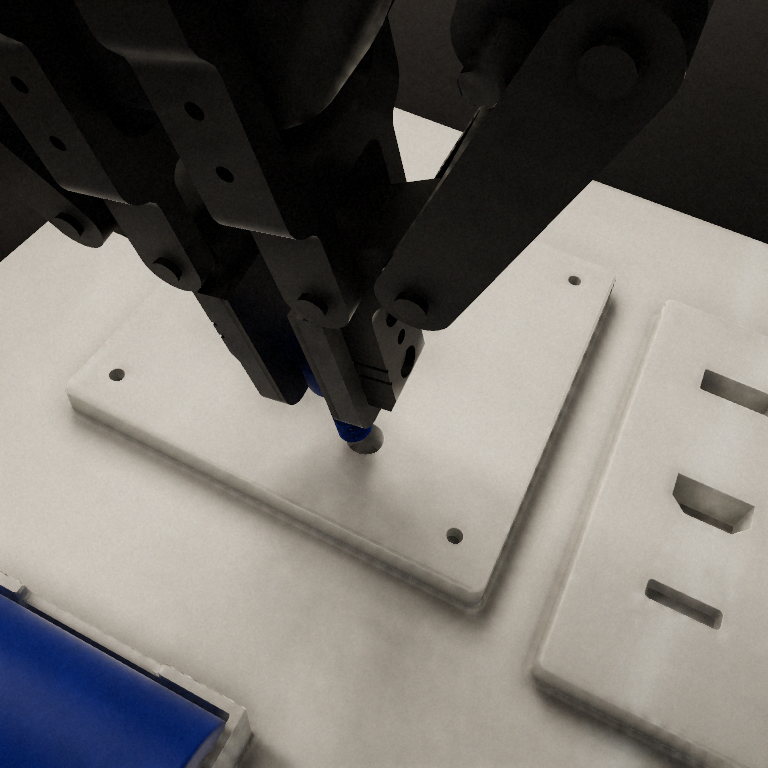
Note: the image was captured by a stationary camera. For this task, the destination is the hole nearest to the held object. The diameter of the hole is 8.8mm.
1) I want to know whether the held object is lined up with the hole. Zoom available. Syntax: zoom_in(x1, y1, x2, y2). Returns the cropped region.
zoom_in(290, 390, 390, 490)
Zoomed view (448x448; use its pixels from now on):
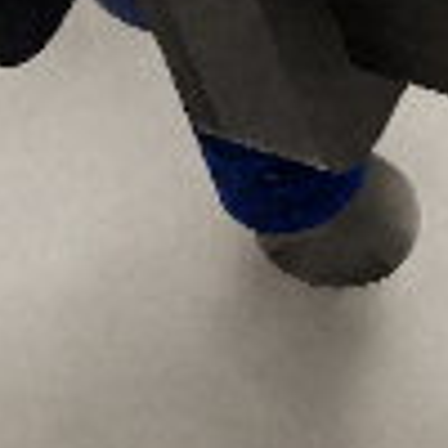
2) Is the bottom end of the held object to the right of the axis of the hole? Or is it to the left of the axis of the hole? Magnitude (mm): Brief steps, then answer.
Lower end at [293, 173], hole at [336, 214]
Gap along the axis ≈ 4.9 mm
Pushed straight in, it lands at [288, 222]
Its miss has a component of 47.1 px to the left
Scale that way ≈ 18.76 px/mm
Offset = 47.1 / 18.76 = 2.5 mm
Answer: Left, 2.5 mm
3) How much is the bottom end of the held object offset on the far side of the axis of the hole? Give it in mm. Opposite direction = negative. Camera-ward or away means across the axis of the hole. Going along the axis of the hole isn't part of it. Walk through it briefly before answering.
Lower end at [293, 173], hole at [336, 214]
Gap along the axis ≈ 4.9 mm
Pushed straight in, it lands at [288, 222]
Its miss has a component of 14.0 px nearer to the camera
Scale that way ≈ 15.93 px/mm
Offset = 14.0 / 15.93 = 0.9 mm
Answer: -0.9
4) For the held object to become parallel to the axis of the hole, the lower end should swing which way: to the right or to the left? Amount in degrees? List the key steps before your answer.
Lower end at [293, 173]
10 mm back along its center line: [252, 60]
If it were straight, that would be at [304, 64]
The difference has a component of 52.6 px to the left
At about 20.1 px/mm, that's 52.6 / 20.1 = 2.6 mm
Its back end leans asin(2.6 / 10) = 15° that way, so its lower end points to the right
Answer: Left, 15°
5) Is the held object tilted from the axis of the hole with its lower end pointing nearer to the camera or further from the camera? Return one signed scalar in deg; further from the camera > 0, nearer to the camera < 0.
-1
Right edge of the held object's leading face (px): [370, 170]
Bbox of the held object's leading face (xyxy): [217, 109, 369, 238]
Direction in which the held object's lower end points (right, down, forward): [0.17, 0.61, 0.78]
